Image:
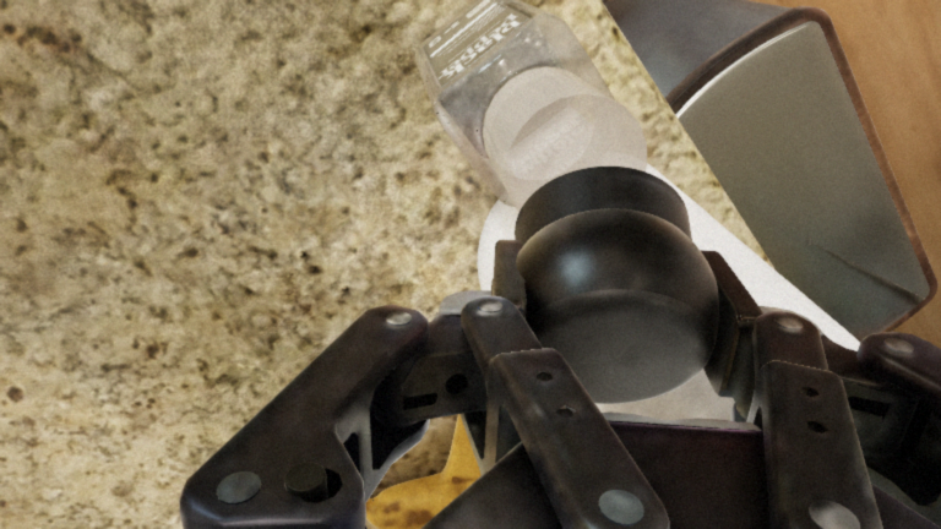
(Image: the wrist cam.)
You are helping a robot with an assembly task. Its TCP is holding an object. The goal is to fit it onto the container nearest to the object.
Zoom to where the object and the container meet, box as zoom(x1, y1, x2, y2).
zoom(370, 110, 770, 510)
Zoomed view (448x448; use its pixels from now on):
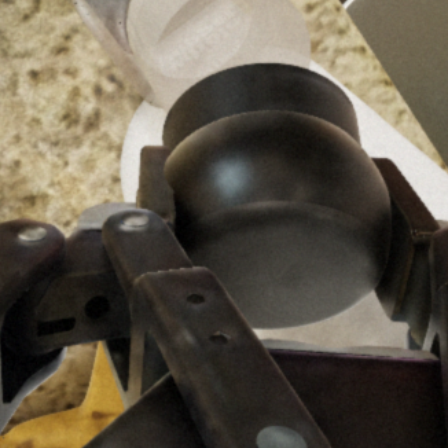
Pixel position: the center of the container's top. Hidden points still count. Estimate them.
(232, 64)
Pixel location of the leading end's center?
(257, 136)
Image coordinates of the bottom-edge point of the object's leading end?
(246, 197)
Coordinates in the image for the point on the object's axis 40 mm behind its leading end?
(270, 269)
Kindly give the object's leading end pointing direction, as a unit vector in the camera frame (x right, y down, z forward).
[0.07, -0.75, 0.66]
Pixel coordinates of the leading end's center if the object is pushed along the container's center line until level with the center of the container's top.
(242, 117)
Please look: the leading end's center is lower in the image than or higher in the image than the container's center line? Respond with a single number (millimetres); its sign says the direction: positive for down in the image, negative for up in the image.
+14.8
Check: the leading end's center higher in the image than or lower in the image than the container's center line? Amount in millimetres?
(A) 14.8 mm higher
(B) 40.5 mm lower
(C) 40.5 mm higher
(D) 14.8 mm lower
D
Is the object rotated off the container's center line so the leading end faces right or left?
Right
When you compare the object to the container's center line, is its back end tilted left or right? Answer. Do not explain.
Left
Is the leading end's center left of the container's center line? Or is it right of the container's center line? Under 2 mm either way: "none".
Right
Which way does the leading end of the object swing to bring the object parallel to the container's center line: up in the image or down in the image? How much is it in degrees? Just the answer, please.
Down, 21°
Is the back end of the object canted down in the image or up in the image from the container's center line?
Down
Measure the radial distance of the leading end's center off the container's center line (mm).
15.3 mm
